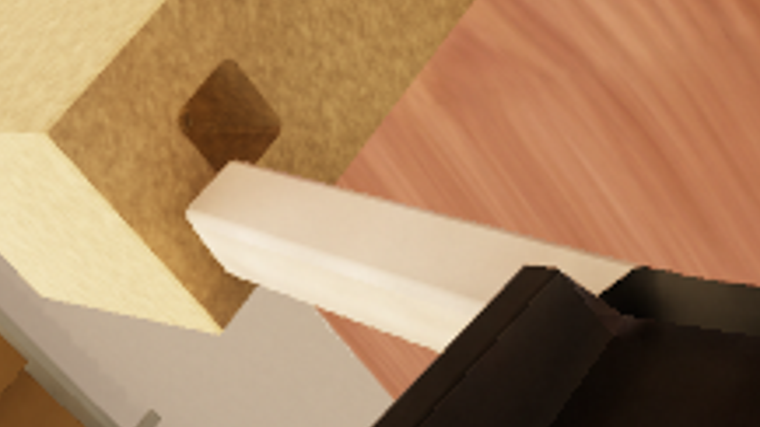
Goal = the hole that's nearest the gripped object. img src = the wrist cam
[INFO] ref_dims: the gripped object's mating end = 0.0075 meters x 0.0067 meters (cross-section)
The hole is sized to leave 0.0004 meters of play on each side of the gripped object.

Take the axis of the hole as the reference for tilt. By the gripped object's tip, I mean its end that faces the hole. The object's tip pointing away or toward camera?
away
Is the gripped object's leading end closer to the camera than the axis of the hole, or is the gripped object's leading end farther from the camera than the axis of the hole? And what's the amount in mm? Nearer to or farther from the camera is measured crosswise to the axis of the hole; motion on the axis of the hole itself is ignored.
1.0 mm closer
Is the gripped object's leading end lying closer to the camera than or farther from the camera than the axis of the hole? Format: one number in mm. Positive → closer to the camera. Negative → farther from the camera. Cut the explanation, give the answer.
1.0
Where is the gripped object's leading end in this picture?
[229, 215]
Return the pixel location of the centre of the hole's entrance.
[230, 123]
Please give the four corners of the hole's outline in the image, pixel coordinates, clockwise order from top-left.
[228, 52], [286, 126], [233, 192], [171, 119]
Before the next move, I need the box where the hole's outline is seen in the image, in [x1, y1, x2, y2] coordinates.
[171, 52, 286, 192]
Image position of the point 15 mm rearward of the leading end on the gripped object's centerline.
[343, 254]
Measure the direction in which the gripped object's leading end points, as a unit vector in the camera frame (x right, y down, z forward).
[-0.62, -0.15, 0.77]
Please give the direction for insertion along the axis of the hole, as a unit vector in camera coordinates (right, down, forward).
[-0.66, -0.03, 0.75]
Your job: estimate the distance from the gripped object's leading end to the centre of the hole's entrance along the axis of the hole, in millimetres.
2.1
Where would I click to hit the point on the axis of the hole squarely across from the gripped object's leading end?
[246, 123]
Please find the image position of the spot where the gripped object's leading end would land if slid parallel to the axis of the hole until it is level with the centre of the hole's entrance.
[214, 213]
